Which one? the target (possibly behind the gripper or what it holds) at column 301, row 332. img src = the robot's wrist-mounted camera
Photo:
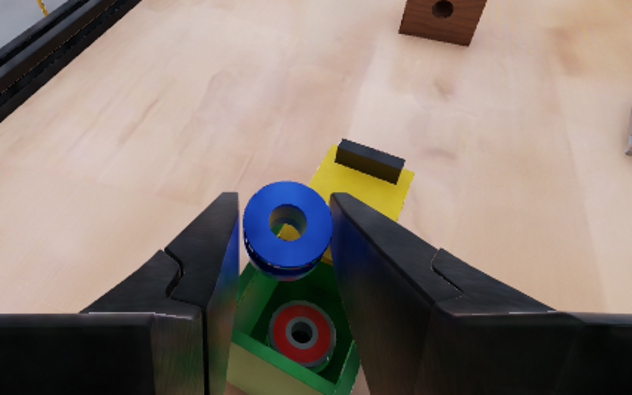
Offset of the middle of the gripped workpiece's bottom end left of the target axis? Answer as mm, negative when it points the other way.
7.8
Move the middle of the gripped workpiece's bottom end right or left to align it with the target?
Right
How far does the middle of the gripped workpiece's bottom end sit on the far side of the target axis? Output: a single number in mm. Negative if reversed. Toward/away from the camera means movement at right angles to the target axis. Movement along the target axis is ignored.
8.9
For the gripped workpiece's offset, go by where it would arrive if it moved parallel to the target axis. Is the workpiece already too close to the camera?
No
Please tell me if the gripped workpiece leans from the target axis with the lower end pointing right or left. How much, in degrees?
Left, 3°
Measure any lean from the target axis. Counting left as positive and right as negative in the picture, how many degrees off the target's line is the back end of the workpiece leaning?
-3°
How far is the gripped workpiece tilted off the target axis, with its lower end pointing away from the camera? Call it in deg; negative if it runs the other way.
17
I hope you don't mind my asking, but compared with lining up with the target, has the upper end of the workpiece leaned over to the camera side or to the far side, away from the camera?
Camera side
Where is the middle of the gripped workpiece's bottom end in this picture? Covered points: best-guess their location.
(283, 240)
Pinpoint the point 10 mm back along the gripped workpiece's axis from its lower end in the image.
(286, 227)
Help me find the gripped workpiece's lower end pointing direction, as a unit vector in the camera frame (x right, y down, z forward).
[0.02, 0.49, 0.87]
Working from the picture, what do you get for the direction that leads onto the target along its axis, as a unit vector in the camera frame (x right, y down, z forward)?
[0.02, 0.72, 0.69]
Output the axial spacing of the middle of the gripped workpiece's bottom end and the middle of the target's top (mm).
29.9 mm
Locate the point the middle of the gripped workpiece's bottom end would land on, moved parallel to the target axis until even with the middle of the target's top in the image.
(278, 296)
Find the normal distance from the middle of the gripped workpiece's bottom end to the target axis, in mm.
11.9 mm
